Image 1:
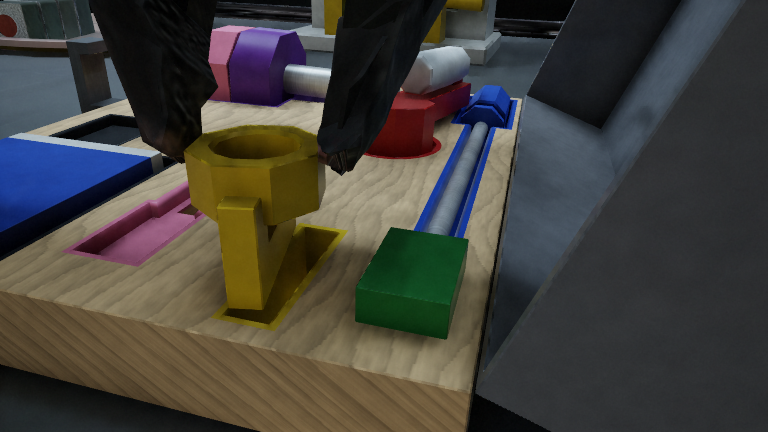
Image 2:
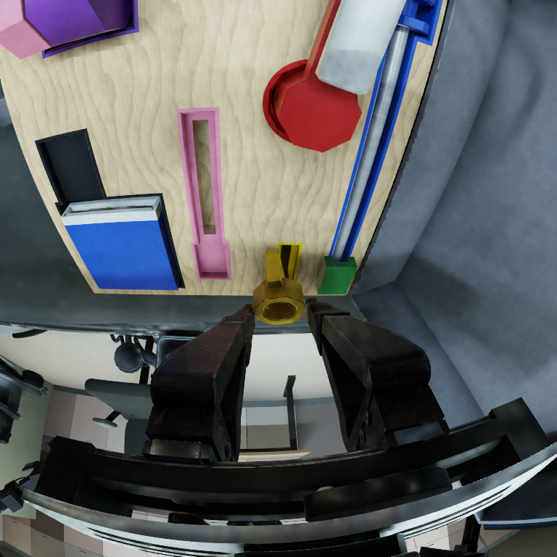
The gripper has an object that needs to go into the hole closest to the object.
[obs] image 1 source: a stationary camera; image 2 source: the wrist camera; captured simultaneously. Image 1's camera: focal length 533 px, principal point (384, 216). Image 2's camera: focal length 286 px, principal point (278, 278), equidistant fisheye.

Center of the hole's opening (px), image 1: (289, 268)
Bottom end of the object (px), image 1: (266, 262)
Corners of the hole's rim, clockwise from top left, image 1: (303, 227), (338, 232), (269, 323), (224, 313)
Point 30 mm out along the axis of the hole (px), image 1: (282, 139)
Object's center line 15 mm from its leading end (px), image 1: (261, 201)
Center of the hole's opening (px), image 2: (286, 269)
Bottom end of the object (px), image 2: (277, 270)
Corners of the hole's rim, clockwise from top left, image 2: (281, 245), (299, 245), (290, 289), (275, 289)
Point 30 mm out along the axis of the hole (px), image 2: (290, 313)
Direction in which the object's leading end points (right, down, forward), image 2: [-0.05, -0.78, 0.63]
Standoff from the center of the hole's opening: 0.7 mm
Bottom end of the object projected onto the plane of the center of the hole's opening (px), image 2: (277, 269)
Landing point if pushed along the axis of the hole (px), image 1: (266, 264)
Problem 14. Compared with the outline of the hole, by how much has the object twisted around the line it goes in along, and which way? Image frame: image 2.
Anticlockwise, 14°.
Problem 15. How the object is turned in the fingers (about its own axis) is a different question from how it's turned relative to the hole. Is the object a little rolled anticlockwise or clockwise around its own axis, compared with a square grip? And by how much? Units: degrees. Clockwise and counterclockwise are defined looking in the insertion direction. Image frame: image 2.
8 deg anticlockwise
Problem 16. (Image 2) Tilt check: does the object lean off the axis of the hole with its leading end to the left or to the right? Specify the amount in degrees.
0 deg
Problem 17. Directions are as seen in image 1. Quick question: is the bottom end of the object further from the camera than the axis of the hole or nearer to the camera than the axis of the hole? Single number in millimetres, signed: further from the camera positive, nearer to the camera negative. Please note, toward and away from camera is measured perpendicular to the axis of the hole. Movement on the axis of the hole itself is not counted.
2.1
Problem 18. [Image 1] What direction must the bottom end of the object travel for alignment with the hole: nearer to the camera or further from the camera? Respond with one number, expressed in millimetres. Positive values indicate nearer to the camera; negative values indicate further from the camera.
2.1
